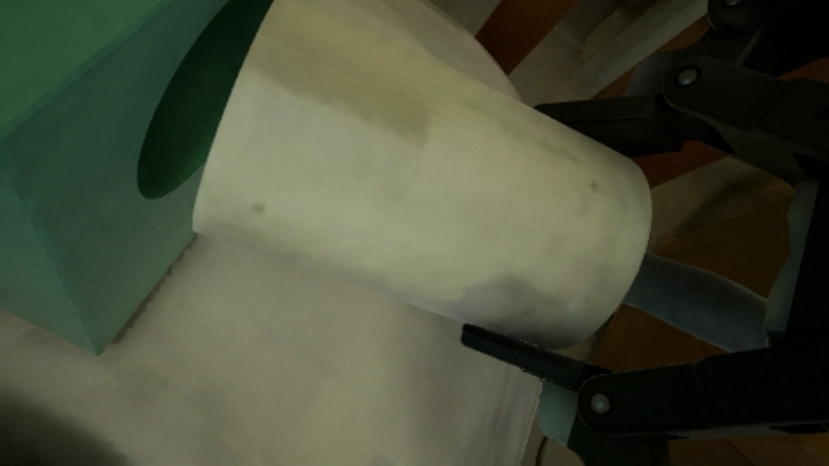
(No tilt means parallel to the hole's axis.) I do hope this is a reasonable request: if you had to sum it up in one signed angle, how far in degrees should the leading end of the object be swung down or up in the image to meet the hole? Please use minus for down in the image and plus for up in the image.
+10°

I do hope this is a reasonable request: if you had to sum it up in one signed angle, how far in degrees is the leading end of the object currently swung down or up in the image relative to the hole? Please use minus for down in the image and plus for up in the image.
-10°

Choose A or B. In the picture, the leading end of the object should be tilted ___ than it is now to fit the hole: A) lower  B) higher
B

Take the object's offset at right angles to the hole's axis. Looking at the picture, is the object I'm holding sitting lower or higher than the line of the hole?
lower

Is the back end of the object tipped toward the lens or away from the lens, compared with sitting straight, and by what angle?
Away from the lens, 7°

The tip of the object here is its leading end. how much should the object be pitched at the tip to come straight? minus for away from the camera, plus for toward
-7°

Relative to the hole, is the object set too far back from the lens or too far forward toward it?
Too far forward toward the lens, 5.0 mm.
